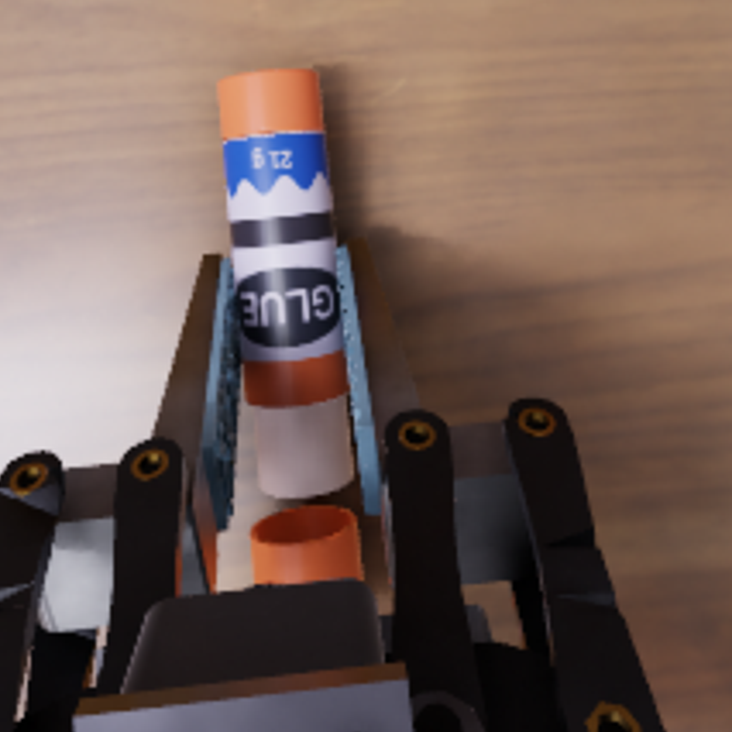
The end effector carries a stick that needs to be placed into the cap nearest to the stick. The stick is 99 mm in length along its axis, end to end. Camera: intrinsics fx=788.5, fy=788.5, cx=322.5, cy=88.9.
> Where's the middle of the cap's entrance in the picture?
(303, 524)
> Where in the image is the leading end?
(307, 479)
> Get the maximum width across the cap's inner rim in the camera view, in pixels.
97 px
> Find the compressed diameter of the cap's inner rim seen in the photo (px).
33 px
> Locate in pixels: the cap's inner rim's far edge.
(301, 508)
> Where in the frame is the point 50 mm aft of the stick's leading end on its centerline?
(286, 269)
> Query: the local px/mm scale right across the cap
4.2
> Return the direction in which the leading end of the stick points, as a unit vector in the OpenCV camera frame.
[0.10, 0.99, -0.13]
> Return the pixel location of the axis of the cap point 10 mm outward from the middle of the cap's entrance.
(298, 479)
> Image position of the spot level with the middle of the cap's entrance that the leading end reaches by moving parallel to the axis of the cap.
(311, 525)
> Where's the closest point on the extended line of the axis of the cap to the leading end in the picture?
(298, 478)
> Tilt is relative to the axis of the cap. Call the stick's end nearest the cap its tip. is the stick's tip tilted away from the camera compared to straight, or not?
yes
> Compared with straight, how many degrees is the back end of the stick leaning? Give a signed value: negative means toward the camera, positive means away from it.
-3°
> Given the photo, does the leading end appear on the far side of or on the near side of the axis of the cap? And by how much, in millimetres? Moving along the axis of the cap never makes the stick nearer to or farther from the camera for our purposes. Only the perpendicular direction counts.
Can't tell exactly from this view: probably between 6 mm to the near side and 4 mm to the far side. I'd look again from closer, or from another side.
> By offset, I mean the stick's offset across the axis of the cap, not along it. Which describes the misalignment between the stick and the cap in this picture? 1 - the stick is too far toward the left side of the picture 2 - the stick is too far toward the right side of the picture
2
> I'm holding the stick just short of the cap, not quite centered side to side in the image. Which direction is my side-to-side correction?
Leftward.
